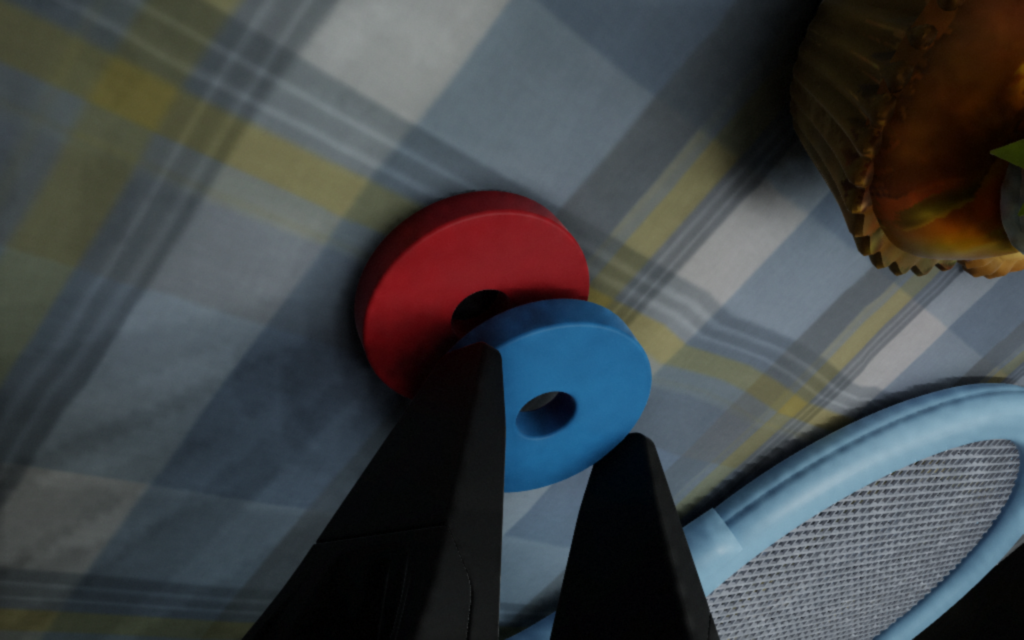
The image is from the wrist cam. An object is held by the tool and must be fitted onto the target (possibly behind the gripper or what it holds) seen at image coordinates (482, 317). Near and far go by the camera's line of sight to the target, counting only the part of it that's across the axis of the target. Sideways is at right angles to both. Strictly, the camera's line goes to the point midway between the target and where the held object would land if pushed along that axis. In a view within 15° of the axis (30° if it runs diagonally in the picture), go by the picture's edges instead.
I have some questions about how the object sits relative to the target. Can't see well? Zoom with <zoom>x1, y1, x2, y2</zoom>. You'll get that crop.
<zoom>260, 100, 800, 640</zoom>
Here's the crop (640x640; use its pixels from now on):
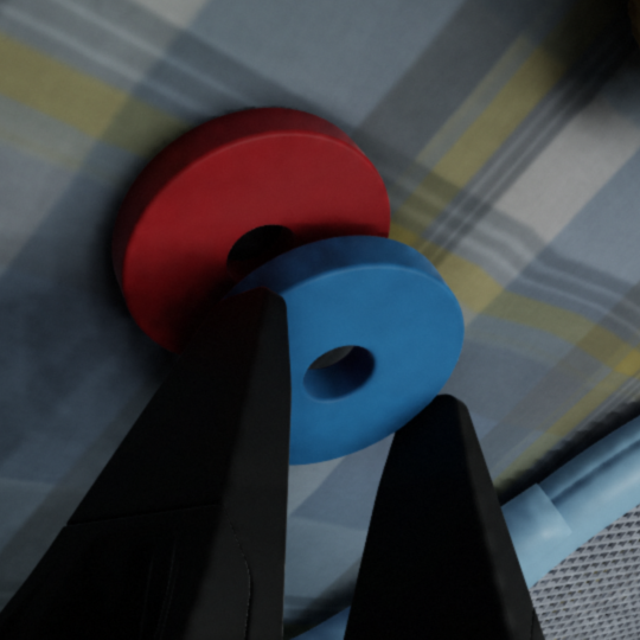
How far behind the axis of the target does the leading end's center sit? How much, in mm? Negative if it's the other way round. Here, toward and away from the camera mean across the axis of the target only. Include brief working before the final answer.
Leading end at (323, 341), target at (264, 258)
Gap along the axis ≈ 5.0 mm
Pushed straight on, it lands at (311, 321)
Its miss has a component of 78.6 px away from the viewer
Scale that way ≈ 4.31 px/mm
Offset = 78.6 / 4.31 = 18.2 mm
Answer: 18.2
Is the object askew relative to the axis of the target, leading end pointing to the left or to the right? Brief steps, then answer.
Leading end at (323, 341)
10 mm back along its center line: (344, 384)
If it were straight, that would be at (348, 383)
The difference has a component of 3.8 px to the left
At about 6.38 px/mm, that's 3.8 / 6.38 = 0.6 mm
Its rear end leans asin(0.6 / 10) = 3° that way, so its leading end points to the right
Answer: Right
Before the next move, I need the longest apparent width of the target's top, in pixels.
288 px
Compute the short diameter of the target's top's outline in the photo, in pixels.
211 px
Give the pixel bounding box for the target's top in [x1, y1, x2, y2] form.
[122, 131, 391, 364]
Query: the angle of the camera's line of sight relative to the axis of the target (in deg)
43°
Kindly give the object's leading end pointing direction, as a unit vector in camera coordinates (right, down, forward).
[-0.32, -0.61, 0.73]
